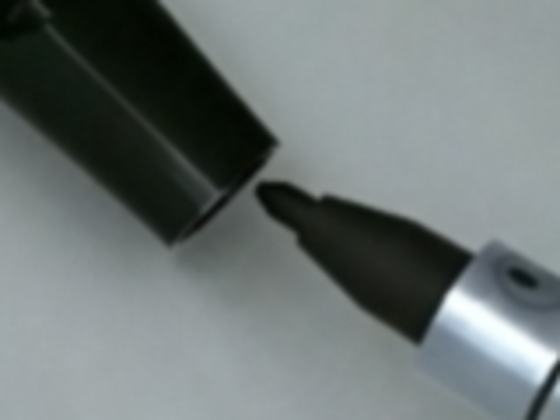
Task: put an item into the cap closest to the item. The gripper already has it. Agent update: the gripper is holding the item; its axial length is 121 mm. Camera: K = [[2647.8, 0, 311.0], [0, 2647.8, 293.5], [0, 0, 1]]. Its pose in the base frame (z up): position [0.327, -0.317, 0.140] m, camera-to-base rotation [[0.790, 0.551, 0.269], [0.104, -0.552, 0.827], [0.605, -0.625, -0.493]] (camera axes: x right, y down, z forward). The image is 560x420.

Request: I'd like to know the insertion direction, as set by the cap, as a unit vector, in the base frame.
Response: [-0.94, 0.35, 0.02]
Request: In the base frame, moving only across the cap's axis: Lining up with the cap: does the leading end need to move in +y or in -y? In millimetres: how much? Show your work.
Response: Move right ≈ -3.0 mm, along [0.18, 0.45, 0.87]
Move away from the camera ≈ -0.9 mm, along [0.29, 0.82, -0.49]
y: -3.0 × 0.45 + -0.9 × 0.82 = -2.1 mm
Final answer: -y, 2.1 mm
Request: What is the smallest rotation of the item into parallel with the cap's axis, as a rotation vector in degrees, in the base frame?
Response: [6, 17, 2]
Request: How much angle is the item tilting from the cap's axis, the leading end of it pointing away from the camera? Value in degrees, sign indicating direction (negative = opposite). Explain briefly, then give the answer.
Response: If it were straight, the item would be seen about 86° from end-on
It's seen about 76° from end-on
Its tail end leans 86 - 76 = 10° toward the camera, so its leading end points away from the camera
Final answer: 10
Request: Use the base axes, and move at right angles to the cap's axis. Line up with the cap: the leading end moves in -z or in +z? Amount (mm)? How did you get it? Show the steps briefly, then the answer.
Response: Move right ≈ -3.0 mm, along [0.18, 0.45, 0.87]
Move away from the camera ≈ -0.9 mm, along [0.29, 0.82, -0.49]
z: -3.0 × 0.87 + -0.9 × -0.49 = -2.2 mm
Final answer: -z, 2.2 mm
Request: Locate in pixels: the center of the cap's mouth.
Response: (225, 196)
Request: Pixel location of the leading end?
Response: (255, 185)
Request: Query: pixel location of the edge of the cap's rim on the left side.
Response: (176, 244)
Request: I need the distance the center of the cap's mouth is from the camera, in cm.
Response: 26.6 cm
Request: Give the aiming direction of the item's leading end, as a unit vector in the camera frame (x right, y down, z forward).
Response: [-0.84, -0.51, 0.20]
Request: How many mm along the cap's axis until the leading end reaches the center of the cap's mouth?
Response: 1.2 mm
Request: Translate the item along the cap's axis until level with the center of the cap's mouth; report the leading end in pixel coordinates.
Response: (247, 176)
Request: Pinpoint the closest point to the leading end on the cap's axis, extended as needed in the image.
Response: (234, 205)
